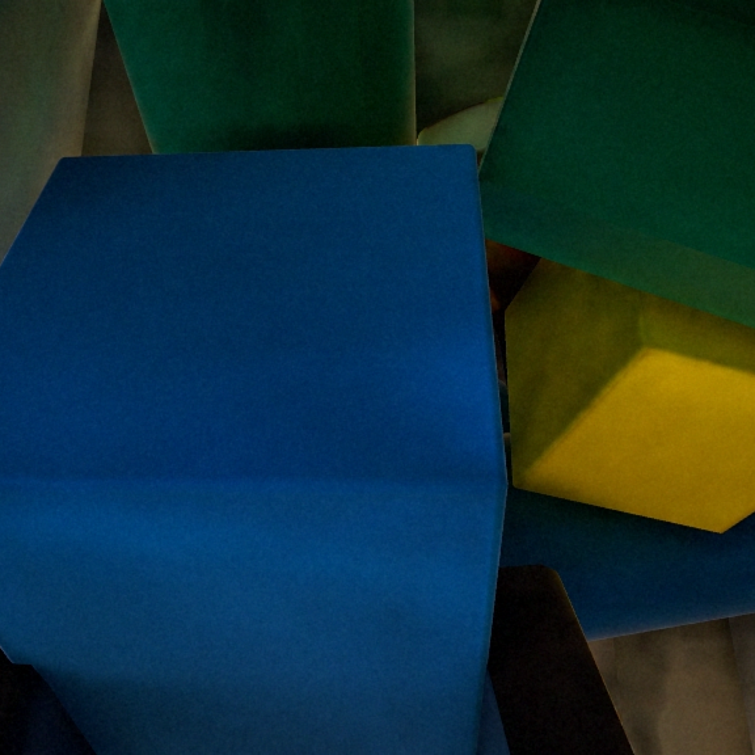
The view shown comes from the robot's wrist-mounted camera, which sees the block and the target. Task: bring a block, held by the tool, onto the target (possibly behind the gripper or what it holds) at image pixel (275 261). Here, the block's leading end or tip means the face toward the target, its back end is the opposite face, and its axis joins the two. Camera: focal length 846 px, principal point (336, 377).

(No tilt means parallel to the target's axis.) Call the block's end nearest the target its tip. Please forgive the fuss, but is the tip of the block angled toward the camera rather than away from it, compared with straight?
No
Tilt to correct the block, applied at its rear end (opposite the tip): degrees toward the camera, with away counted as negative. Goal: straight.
-8°
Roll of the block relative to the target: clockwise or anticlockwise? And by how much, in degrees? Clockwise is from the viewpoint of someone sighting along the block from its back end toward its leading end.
Clockwise, 1°
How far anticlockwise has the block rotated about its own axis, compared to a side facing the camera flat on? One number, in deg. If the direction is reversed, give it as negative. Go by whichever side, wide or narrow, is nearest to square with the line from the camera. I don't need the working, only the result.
10
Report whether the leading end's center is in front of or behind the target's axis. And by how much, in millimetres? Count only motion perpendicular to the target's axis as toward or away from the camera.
Behind, 0.1 mm
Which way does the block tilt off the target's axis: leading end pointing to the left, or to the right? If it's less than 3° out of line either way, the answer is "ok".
ok
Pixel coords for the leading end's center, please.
(304, 429)
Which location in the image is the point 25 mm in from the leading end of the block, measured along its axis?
(273, 690)
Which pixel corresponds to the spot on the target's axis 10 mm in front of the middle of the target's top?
(262, 333)
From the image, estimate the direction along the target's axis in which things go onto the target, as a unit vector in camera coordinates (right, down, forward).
[0.08, -0.80, 0.60]
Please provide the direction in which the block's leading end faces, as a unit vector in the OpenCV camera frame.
[0.06, -0.71, 0.70]
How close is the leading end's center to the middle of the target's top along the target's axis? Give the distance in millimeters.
20.6 mm
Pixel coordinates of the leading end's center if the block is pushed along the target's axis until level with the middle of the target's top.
(325, 270)
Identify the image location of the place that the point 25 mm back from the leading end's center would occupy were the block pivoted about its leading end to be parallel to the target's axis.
(269, 706)
